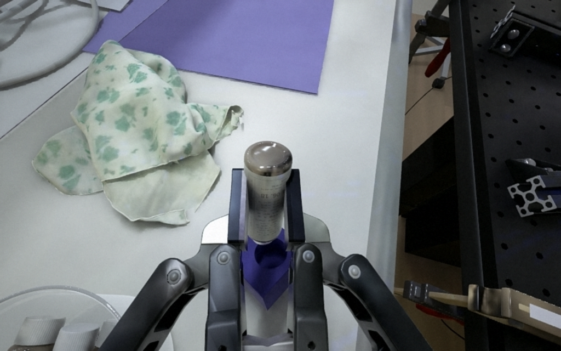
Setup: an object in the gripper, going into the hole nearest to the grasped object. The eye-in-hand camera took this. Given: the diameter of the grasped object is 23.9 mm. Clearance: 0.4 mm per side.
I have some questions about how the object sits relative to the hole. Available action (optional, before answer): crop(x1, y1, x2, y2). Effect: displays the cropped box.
crop(170, 140, 330, 300)
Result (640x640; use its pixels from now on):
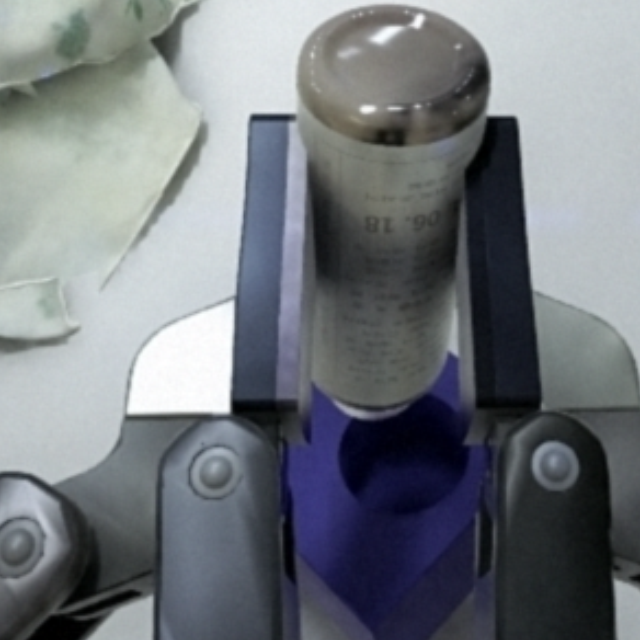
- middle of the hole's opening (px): (403, 449)
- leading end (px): (372, 377)
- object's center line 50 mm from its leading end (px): (387, 171)
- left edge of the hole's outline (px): (338, 467)
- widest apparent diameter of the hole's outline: 134 px
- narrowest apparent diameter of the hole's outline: 121 px
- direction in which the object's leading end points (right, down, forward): [-0.09, 0.72, 0.69]
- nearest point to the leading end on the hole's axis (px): (388, 382)
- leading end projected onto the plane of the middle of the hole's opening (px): (389, 445)

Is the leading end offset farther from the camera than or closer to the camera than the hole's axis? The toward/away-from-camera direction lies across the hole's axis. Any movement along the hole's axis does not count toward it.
farther

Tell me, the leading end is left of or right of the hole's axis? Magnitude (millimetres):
left, 2 mm
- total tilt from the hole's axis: 10 degrees
